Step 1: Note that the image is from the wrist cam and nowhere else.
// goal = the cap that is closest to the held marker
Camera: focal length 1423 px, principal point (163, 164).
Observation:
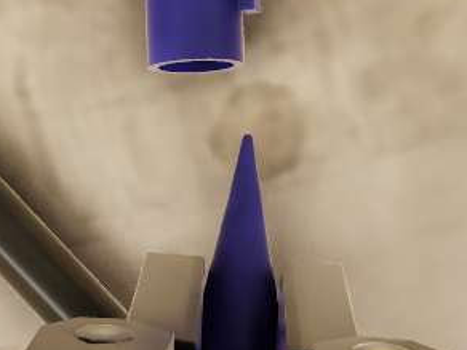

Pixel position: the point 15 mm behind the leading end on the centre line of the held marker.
(241, 262)
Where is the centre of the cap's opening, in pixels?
(196, 66)
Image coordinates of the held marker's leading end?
(247, 134)
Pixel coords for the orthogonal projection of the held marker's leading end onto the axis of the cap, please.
(199, 143)
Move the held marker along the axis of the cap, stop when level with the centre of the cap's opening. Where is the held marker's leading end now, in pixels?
(244, 54)
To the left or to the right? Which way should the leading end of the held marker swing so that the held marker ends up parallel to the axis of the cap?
Left
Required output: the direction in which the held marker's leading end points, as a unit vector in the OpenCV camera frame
[0.06, -0.96, 0.27]
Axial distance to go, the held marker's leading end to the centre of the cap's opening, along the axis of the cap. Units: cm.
0.9 cm
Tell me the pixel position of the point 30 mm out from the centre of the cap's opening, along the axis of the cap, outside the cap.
(206, 315)
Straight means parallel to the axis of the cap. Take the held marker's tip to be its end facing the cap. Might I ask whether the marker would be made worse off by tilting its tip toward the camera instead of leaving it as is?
No
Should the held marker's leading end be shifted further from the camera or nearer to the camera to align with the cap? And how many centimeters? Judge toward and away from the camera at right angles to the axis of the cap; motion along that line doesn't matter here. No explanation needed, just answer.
0.8 cm further
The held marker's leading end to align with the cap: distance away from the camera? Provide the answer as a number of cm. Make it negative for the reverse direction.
0.8
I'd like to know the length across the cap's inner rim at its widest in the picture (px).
77
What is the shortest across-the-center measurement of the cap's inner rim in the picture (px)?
12
